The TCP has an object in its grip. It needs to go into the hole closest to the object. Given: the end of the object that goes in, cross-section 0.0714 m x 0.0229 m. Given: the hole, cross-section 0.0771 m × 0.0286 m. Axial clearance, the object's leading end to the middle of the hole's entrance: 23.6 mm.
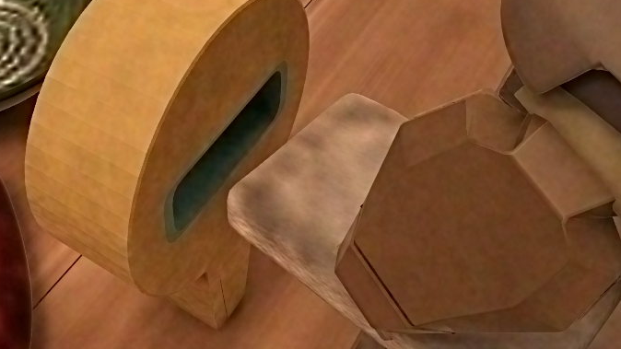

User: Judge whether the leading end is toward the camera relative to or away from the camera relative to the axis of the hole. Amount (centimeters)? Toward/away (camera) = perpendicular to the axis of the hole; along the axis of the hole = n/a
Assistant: Toward, 0.7 cm

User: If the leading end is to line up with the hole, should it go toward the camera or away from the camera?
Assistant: Away

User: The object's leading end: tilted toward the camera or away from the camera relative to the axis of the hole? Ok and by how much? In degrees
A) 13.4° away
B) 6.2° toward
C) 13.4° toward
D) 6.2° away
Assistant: D

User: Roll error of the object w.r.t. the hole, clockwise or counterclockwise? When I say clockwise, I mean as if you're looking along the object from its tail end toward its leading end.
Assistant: Counterclockwise

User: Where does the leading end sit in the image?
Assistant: (288, 150)

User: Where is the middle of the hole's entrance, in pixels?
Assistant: (231, 147)

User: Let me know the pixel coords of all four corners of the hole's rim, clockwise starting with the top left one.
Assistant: (282, 64), (279, 113), (175, 238), (171, 190)

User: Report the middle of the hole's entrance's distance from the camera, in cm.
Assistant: 29.4 cm

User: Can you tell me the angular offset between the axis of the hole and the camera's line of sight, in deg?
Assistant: 68.9°

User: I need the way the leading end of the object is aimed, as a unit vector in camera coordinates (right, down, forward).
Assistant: [-0.67, -0.48, 0.56]

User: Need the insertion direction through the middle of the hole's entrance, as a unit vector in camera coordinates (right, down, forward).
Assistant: [-0.80, -0.36, 0.47]

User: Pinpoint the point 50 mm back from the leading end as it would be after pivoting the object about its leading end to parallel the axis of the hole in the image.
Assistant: (421, 211)

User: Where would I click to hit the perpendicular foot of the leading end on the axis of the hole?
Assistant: (284, 173)
